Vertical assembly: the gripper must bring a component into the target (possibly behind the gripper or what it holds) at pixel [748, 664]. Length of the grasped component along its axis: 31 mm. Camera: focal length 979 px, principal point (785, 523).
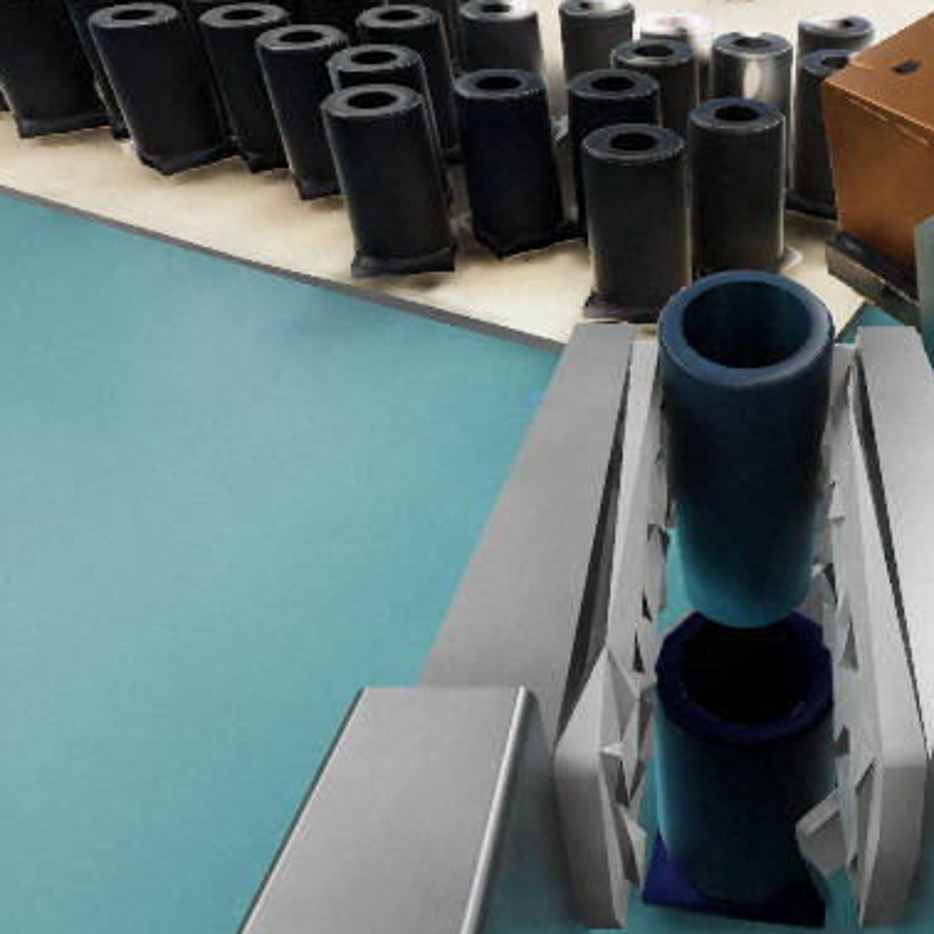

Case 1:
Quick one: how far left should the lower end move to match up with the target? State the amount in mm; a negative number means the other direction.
-0.3
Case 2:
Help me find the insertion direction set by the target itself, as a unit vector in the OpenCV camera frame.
[-0.04, 0.74, 0.67]
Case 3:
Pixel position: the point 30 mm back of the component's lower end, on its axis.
(746, 333)
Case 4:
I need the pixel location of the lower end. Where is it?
(746, 573)
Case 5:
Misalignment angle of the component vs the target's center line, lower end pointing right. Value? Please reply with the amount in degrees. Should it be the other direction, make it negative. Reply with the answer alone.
0.5
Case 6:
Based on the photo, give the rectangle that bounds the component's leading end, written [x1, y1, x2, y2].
[679, 521, 812, 631]
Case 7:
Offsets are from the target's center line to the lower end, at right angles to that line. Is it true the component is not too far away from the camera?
No
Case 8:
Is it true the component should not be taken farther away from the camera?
Yes
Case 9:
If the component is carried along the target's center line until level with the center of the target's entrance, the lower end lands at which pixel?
(745, 633)
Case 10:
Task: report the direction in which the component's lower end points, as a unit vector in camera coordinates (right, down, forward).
[-0.03, 0.61, 0.79]
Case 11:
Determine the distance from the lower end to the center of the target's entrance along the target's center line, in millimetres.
8.5 mm
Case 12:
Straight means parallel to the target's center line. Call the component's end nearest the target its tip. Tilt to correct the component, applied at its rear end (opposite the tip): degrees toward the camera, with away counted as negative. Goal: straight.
-10.5°
